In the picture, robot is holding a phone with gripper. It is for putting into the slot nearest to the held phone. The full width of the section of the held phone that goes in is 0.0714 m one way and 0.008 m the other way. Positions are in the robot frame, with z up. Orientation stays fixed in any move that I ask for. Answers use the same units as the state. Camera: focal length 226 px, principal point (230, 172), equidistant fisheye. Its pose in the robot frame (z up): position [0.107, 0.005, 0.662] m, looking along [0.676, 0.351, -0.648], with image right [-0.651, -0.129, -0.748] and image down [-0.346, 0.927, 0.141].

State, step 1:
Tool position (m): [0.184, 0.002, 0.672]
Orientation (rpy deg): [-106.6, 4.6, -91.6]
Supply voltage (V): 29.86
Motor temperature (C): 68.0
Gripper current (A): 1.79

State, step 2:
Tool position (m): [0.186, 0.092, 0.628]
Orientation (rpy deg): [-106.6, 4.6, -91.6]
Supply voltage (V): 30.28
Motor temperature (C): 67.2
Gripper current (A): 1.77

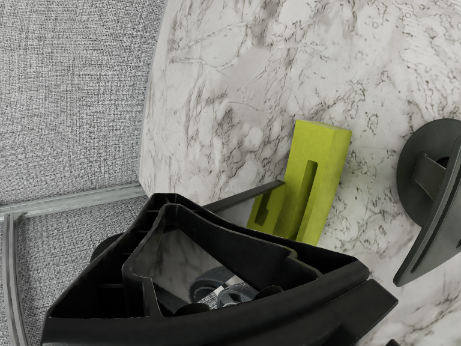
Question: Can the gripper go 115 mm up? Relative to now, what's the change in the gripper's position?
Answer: [0.000, 0.000, 0.115]
